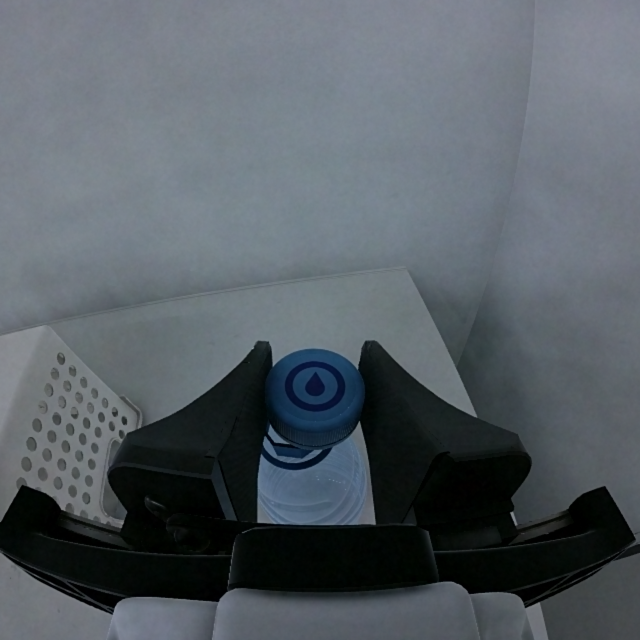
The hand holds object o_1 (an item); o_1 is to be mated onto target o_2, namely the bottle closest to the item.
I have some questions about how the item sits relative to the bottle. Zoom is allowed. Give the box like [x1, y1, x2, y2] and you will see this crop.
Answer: [220, 330, 410, 520]
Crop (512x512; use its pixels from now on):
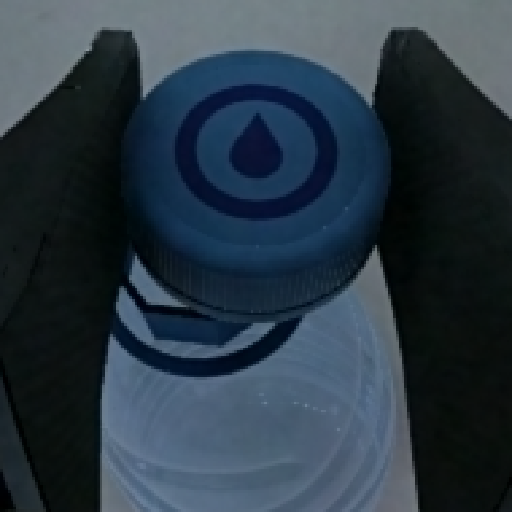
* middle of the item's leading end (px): (252, 207)
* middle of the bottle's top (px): (191, 238)
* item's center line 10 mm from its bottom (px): (255, 164)
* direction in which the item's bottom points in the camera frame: [-0.04, 0.70, 0.71]
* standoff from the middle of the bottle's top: 13 mm
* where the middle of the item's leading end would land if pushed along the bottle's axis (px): (260, 256)

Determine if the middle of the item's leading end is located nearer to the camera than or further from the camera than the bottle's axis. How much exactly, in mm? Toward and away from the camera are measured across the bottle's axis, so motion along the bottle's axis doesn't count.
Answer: nearer, 5 mm

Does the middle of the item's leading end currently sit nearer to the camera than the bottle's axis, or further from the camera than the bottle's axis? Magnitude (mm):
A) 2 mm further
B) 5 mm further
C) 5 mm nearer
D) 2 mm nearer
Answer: C

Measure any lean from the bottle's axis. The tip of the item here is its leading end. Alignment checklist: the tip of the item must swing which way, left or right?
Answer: right

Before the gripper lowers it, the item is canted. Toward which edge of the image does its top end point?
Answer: Right
